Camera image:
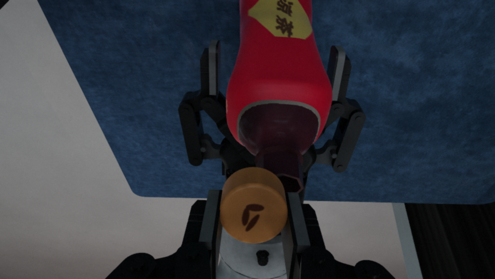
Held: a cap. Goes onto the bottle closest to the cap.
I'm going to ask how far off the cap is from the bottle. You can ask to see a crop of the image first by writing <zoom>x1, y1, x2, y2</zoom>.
<zoom>170, 80, 360, 270</zoom>
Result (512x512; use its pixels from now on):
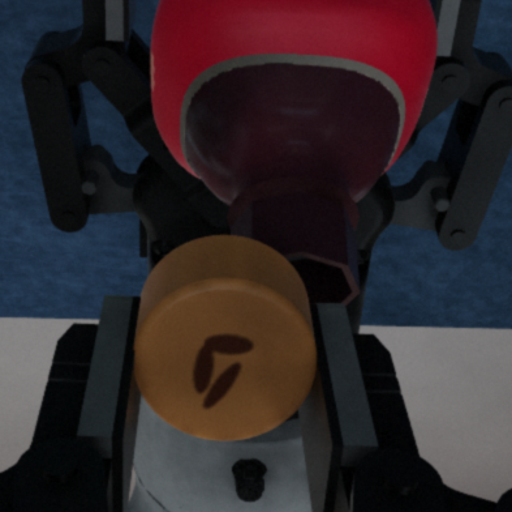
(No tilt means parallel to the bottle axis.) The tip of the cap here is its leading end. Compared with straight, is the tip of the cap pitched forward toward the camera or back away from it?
The tip is pitched back away from the camera.
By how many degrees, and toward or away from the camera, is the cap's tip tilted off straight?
30 degrees, away from the camera.
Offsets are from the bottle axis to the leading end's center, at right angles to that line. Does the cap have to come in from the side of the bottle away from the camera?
No
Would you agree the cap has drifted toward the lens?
Yes
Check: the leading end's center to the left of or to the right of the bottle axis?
left
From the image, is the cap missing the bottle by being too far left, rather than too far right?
Yes
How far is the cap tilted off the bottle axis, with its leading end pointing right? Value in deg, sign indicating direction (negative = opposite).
-2
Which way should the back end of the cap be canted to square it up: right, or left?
It should be canted left.
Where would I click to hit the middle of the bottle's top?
[294, 289]
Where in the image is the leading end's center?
[223, 312]
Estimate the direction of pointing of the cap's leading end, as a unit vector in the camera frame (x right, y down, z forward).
[0.01, -0.32, 0.95]
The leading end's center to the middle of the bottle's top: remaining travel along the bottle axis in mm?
11 mm
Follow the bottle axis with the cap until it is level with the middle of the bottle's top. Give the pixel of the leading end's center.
[225, 262]
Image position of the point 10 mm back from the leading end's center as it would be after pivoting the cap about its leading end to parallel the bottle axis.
[222, 362]
